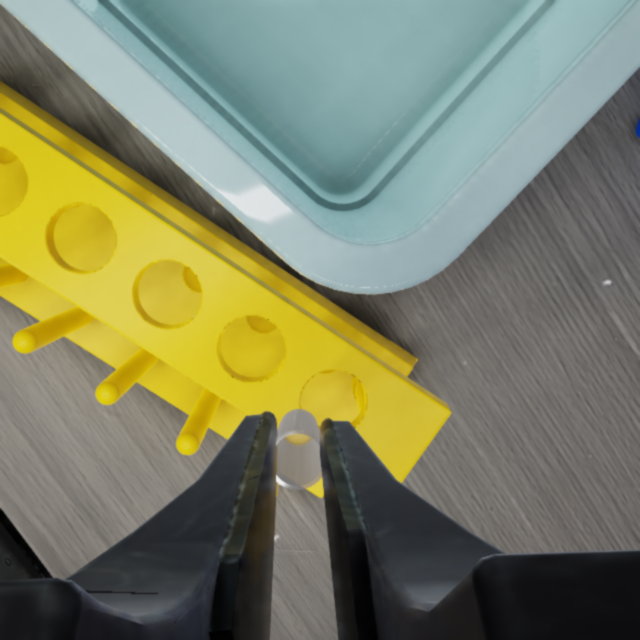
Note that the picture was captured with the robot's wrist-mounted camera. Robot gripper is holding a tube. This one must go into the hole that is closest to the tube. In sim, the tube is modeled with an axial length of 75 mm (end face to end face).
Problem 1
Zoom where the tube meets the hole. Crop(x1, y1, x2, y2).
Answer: crop(160, 330, 400, 570)
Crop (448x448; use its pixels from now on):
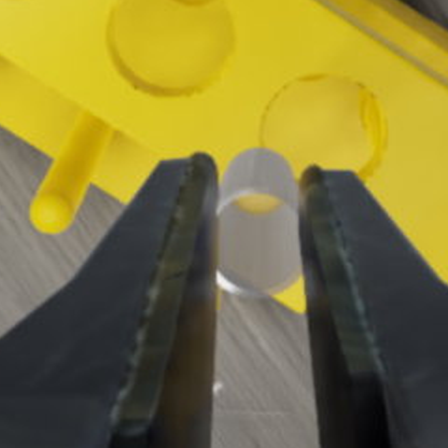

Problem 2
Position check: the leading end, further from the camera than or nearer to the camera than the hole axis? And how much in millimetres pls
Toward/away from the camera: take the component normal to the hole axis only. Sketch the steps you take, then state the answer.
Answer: Leading end at [259, 180], hole at [324, 135]
Gap along the axis ≈ 15.6 mm
Pushed straight in, it lands at [259, 154]
Its miss has a component of 13.6 px further from the camera
Scale that way ≈ 5.55 px/mm
Offset = 13.6 / 5.55 = 2.5 mm
=> further, 2.5 mm

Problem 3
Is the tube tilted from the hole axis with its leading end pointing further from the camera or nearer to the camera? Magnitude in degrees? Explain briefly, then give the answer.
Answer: If it were straight, the tube would be seen about 17° from end-on
It's seen about 5° from end-on
Its tail end leans 17 - 5 = 12° nearer to the camera, so its leading end points further from the camera
=> further, 12 degrees

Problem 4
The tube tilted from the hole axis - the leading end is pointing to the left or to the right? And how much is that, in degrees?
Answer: left, 1 degree

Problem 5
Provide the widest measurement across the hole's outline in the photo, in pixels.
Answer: 124 px

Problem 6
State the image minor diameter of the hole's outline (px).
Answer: 120 px

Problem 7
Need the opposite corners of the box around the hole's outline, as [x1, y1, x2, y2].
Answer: [262, 74, 385, 194]

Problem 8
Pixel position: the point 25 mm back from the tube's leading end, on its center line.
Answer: [258, 195]

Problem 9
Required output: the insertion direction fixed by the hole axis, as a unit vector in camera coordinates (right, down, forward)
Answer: [-0.03, -0.14, 0.99]

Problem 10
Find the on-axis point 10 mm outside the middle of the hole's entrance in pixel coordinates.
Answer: [326, 150]

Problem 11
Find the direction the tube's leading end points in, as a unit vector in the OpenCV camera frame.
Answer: [-0.03, 0.06, 1.00]
